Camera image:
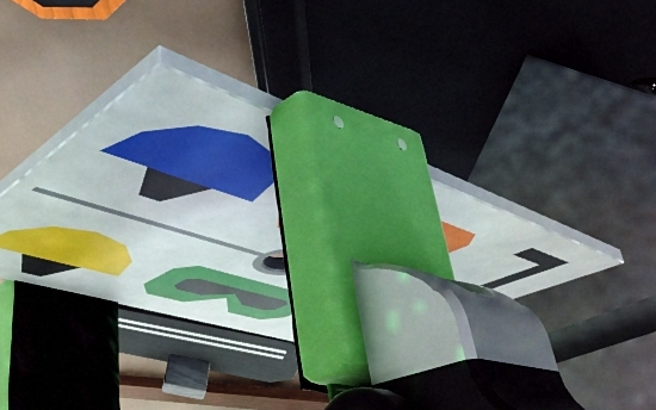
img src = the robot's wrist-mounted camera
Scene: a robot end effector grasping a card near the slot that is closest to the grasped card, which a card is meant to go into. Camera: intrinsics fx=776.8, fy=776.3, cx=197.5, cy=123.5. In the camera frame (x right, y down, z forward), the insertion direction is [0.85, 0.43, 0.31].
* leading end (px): (465, 307)
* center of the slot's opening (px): (572, 341)
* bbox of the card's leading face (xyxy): [345, 249, 623, 353]
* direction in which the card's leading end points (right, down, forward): [0.79, 0.31, 0.54]

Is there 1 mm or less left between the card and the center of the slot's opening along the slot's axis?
no
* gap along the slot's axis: 35.0 mm
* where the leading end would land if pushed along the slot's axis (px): (574, 359)

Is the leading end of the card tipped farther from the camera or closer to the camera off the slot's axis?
farther

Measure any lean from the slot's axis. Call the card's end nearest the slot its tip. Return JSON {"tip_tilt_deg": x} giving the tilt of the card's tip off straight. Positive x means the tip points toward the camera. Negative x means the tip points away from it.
{"tip_tilt_deg": -14}

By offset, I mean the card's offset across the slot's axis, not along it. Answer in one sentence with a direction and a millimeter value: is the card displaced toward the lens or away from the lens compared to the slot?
It is displaced 2.6 mm toward the lens.

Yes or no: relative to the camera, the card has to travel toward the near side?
No

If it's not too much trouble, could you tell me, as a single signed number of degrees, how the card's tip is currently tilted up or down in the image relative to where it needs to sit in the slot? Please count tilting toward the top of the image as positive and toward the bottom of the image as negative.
+5°

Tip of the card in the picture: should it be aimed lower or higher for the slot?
lower

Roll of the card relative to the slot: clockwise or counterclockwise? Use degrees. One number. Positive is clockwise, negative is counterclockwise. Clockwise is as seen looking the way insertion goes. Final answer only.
0

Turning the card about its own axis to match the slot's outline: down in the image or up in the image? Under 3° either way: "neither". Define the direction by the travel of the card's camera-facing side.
neither
